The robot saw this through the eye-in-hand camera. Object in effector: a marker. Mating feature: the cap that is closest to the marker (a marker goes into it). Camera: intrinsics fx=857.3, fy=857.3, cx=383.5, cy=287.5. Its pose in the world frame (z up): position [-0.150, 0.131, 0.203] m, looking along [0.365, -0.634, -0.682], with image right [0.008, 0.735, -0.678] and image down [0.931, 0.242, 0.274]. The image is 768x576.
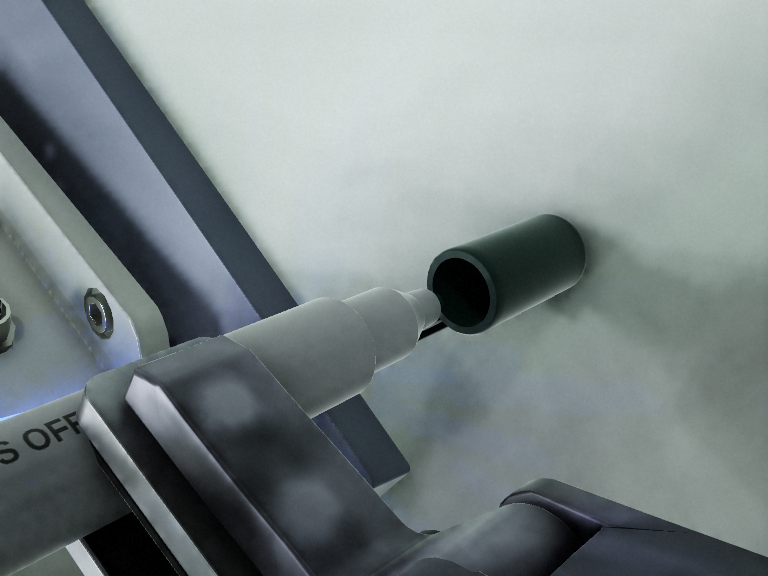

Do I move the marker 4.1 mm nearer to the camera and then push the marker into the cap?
No. Swing the marker's back end 5 deg further from the camera, pivoting on its leading end. Then make that move, and push it straight in.
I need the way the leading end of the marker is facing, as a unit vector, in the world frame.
[0.04, -0.07, -1.00]
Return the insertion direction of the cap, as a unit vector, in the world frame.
[0.00, 0.00, -1.00]
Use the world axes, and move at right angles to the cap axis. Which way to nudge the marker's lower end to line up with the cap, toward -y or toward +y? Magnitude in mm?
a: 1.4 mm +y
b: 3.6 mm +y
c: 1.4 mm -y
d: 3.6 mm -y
b
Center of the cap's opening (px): (460, 292)
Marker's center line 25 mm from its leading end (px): (355, 338)
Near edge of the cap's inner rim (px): (486, 281)
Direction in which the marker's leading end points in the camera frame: [0.63, -0.25, 0.74]
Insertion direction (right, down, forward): [0.68, -0.27, 0.68]
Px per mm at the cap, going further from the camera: 3.8
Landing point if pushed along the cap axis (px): (445, 297)
